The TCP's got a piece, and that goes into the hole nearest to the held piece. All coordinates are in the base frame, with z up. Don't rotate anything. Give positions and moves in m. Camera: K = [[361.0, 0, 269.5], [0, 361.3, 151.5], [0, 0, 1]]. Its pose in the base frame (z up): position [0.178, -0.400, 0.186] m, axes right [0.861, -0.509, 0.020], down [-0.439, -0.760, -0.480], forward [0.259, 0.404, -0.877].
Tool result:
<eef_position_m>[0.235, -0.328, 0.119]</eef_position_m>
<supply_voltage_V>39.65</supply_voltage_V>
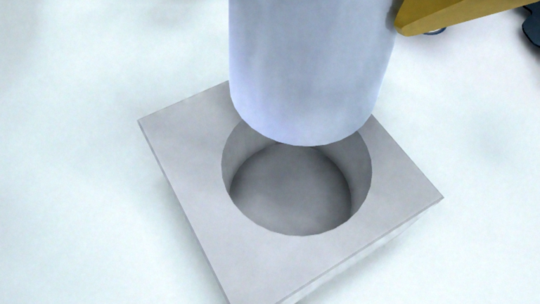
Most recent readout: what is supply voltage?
39.65 V
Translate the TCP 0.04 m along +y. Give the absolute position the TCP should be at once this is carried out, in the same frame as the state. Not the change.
[0.235, -0.288, 0.119]
